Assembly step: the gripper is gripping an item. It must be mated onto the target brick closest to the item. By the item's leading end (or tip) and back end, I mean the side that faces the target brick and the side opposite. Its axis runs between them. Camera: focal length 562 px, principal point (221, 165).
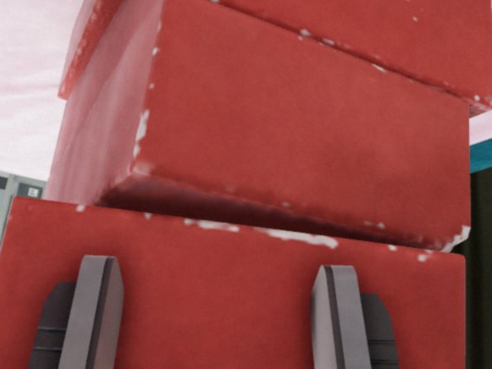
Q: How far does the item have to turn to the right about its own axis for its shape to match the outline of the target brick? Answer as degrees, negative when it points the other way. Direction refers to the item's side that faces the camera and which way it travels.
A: 22
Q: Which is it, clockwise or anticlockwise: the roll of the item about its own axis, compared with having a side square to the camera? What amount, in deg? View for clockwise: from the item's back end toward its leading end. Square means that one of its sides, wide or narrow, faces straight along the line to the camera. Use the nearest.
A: clockwise, 1 deg
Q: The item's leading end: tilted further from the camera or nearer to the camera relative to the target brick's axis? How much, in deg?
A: nearer, 1 deg
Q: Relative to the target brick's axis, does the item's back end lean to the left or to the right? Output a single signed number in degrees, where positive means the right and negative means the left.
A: 0
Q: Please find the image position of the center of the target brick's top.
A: (180, 260)
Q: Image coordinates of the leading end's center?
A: (224, 273)
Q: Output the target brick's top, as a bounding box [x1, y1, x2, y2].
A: [29, 172, 484, 291]
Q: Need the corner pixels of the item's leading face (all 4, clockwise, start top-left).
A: (7, 192), (473, 253), (308, 305), (129, 281)
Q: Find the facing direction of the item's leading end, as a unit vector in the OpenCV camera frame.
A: [0.13, -0.95, 0.29]
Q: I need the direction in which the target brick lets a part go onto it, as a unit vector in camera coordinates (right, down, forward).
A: [0.12, -0.94, 0.31]
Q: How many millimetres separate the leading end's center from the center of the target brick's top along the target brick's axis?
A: 3.1 mm
